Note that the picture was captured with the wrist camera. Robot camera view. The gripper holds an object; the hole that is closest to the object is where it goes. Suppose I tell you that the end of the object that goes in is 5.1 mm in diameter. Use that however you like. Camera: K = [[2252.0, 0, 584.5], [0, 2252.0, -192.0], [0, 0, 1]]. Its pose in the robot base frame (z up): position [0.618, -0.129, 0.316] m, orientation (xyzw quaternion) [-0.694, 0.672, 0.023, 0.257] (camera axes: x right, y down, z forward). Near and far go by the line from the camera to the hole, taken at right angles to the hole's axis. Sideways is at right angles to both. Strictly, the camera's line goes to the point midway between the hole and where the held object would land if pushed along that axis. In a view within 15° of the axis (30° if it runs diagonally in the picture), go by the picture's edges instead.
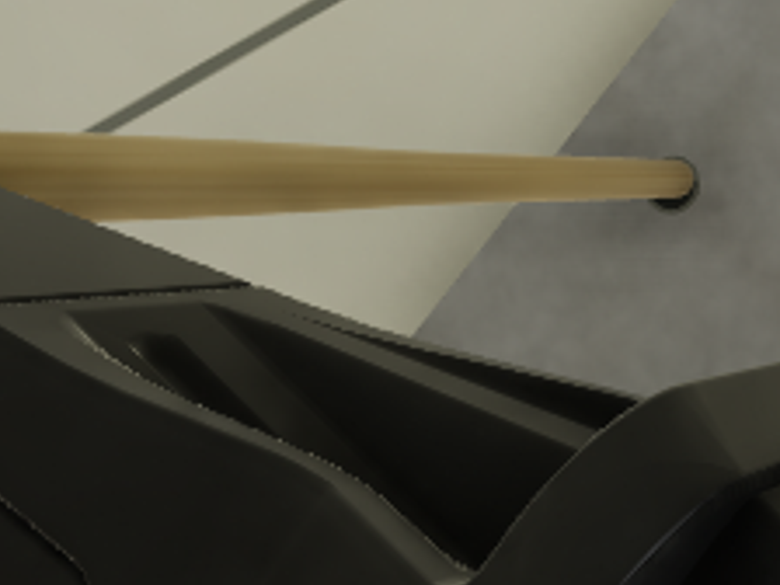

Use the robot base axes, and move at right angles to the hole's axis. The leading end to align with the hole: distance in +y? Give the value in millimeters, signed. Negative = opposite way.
2
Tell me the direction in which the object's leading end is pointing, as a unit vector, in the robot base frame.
[0.18, 0.02, -0.98]
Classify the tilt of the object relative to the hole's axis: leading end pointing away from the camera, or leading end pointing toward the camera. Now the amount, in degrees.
Away, 5 deg
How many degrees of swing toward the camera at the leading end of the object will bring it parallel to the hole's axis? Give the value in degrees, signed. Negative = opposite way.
5
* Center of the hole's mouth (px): [672, 185]
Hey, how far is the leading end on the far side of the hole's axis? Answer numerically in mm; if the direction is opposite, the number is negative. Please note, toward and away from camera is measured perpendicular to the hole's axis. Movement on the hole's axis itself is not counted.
-1
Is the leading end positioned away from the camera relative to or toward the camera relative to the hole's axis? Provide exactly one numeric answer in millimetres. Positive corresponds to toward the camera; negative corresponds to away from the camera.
1
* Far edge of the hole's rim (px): [652, 174]
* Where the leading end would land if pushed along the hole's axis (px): [682, 181]
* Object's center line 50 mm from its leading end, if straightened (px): [529, 99]
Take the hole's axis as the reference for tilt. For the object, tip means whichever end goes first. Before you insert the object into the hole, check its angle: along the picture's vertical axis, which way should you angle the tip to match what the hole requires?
Down
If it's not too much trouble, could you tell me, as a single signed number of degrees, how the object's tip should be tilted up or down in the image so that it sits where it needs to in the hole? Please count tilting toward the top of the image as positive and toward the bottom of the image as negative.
-9°
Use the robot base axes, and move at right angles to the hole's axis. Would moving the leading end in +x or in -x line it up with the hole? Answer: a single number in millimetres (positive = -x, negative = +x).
1
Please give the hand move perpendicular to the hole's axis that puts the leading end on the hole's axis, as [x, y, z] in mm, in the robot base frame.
[-0.5, 1.5, 0.0]
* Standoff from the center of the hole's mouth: 2 mm
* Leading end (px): [677, 178]
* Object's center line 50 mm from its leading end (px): [532, 178]
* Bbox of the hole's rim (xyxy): [649, 160, 695, 209]
